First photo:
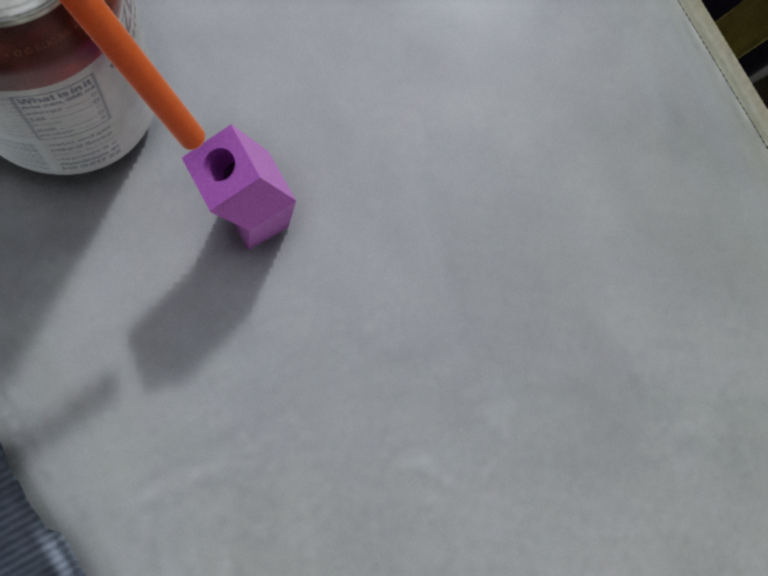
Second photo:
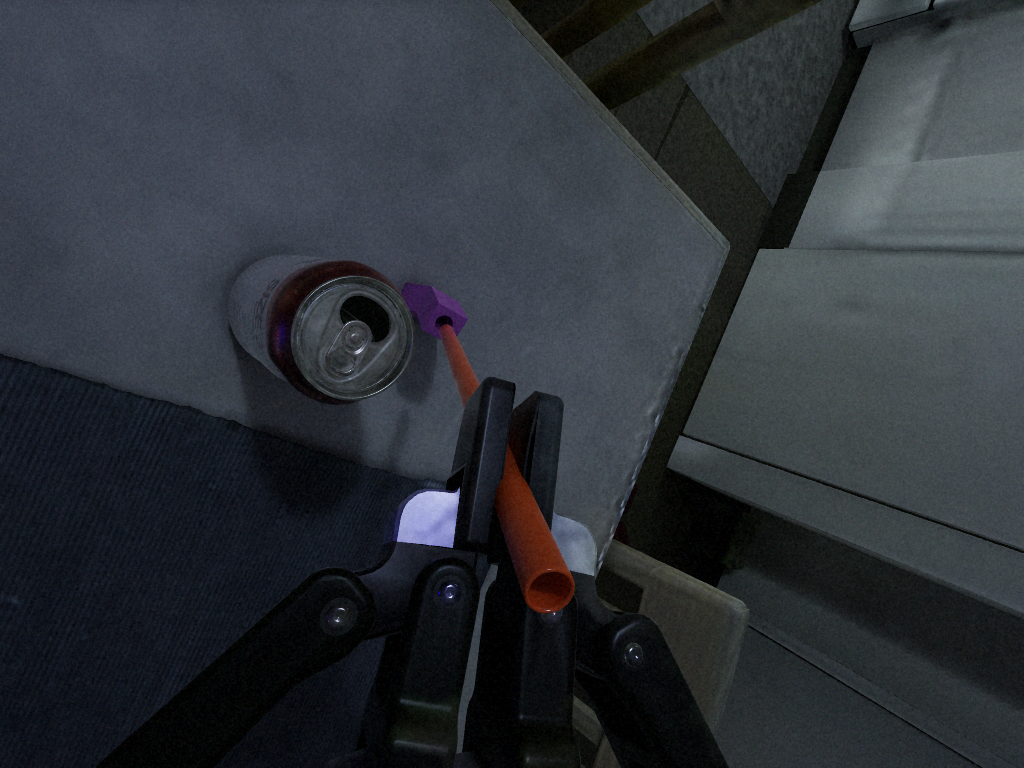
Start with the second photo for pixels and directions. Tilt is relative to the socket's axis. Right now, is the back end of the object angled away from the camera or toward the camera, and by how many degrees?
Toward the camera, 13 degrees
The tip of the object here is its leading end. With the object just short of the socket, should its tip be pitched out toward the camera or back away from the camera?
Out toward the camera
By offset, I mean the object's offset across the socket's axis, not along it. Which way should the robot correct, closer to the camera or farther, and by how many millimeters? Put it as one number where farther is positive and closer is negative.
+3.1 mm
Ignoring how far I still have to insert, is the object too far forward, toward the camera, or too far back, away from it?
It's too far forward.
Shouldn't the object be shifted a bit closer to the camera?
No
